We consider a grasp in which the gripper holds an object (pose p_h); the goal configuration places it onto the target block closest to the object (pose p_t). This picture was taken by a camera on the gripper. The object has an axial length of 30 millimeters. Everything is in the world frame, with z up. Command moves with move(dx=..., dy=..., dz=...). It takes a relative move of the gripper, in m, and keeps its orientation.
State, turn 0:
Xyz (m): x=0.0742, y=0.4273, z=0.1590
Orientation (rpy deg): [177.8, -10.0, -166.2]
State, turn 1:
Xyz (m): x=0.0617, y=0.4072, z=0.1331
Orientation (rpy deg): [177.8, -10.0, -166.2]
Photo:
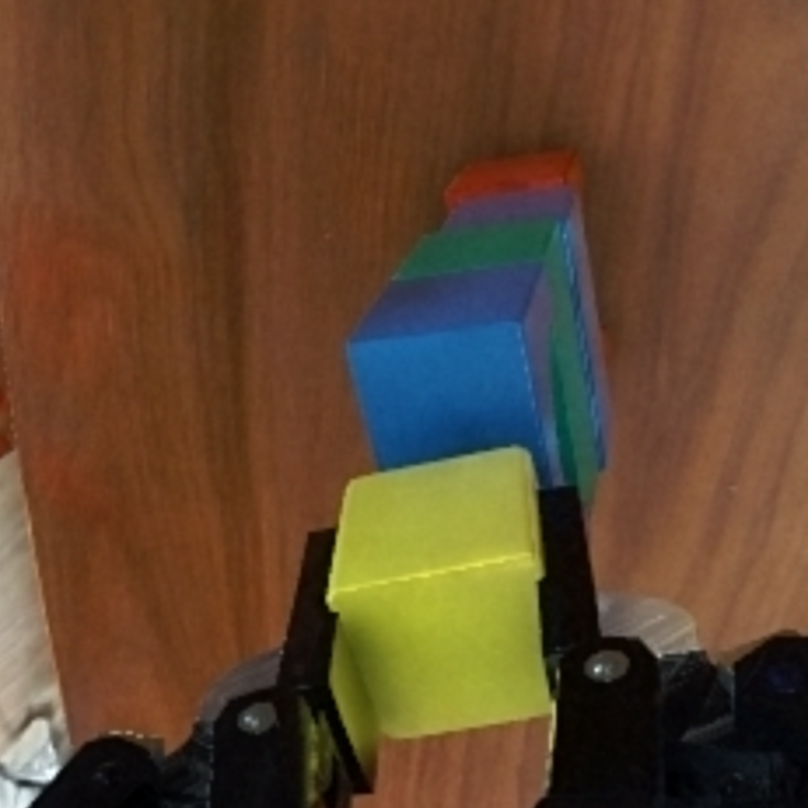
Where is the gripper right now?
x=0.0617, y=0.4072, z=0.1331
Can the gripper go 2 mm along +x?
move(dx=0.0020, dy=0.0000, dz=0.0000)
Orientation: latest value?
[177.8, -10.0, -166.2]
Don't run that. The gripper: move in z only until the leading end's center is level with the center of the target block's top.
move(dx=0.0000, dy=0.0000, dz=-0.0096)
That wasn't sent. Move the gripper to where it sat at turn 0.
move(dx=0.0125, dy=0.0201, dz=0.0259)
